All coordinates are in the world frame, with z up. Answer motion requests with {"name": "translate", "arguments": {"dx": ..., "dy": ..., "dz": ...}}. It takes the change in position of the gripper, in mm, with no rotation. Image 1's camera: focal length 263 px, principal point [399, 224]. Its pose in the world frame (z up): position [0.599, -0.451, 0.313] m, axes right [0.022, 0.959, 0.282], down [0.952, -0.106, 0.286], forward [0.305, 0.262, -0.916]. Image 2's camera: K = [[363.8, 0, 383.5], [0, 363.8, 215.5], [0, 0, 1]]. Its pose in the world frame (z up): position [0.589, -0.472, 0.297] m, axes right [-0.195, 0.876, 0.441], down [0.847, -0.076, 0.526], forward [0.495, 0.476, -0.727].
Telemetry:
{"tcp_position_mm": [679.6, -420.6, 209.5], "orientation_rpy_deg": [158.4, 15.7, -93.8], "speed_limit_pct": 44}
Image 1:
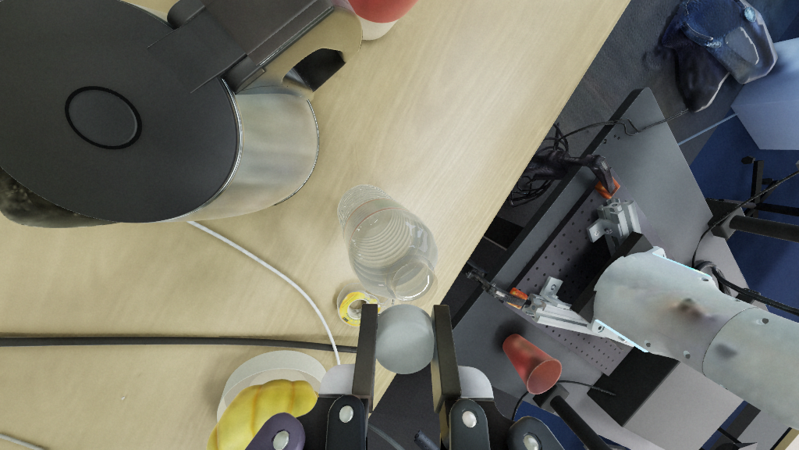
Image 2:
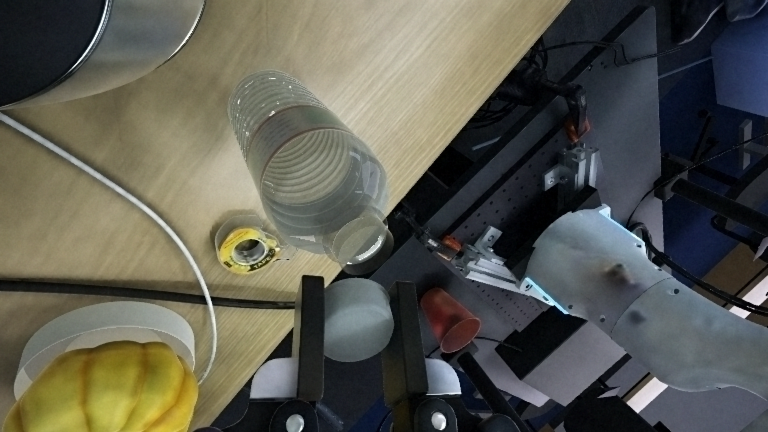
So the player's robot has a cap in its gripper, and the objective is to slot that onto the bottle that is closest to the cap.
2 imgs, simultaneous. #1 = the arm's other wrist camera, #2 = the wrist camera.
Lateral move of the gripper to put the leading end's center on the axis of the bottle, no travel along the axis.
{"name": "translate", "arguments": {"dx": -7.6, "dy": 15.0, "dz": 0.0}}

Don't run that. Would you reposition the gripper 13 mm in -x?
{"name": "translate", "arguments": {"dx": -13.0, "dy": 0.0, "dz": 0.0}}

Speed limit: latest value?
44%
